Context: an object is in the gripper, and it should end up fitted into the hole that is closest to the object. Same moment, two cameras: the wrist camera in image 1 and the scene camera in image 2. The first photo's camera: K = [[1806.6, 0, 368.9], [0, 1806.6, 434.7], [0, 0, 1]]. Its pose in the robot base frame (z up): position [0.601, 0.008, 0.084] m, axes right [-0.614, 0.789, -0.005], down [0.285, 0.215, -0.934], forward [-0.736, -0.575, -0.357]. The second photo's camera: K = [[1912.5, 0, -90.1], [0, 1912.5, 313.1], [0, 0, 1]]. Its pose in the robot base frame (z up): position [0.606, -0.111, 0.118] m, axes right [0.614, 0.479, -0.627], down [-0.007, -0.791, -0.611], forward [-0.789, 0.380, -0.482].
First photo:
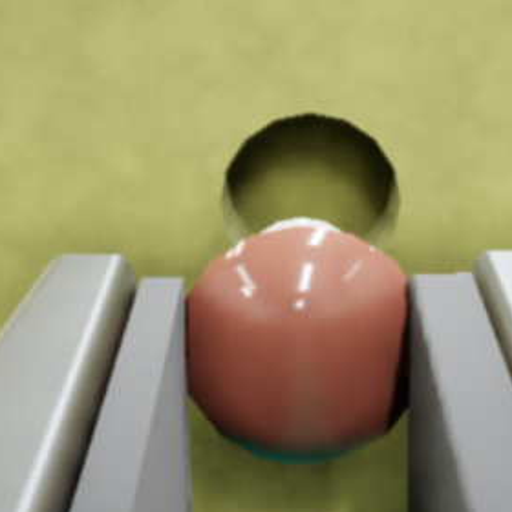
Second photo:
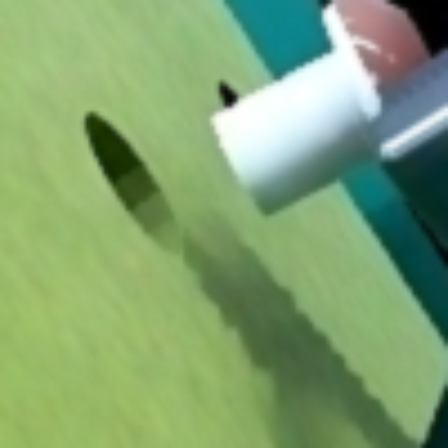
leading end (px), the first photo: (302, 277)
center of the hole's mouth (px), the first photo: (310, 203)
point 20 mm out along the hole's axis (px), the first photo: (312, 306)
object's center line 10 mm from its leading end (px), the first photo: (303, 353)
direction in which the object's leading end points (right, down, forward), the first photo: [-0.04, -0.45, 0.89]
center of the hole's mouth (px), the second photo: (134, 183)
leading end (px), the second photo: (241, 166)
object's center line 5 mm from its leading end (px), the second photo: (318, 125)
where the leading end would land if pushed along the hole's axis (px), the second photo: (161, 217)
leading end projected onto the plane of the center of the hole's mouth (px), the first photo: (302, 249)
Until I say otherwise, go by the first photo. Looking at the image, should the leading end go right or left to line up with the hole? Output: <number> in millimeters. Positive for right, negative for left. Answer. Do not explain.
0.5
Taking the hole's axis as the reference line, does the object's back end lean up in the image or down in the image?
down
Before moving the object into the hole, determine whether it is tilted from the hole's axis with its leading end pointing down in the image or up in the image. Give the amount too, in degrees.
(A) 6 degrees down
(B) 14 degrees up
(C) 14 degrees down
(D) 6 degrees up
D
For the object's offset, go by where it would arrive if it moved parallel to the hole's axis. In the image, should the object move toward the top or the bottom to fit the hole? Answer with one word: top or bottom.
top
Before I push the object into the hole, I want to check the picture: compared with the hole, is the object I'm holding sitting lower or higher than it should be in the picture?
lower
